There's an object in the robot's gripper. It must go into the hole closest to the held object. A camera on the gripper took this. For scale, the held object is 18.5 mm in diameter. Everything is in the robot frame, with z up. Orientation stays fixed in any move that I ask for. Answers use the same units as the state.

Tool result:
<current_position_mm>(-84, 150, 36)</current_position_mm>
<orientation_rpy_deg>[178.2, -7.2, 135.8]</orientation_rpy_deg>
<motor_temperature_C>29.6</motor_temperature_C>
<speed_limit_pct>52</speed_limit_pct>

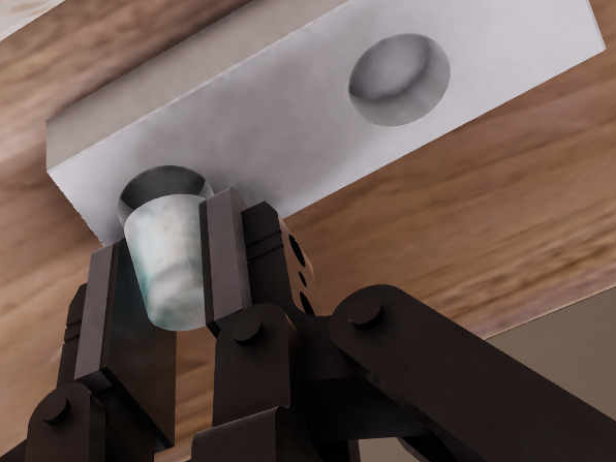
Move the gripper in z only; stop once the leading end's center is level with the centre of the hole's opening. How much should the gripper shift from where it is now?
(0, 0, -5)
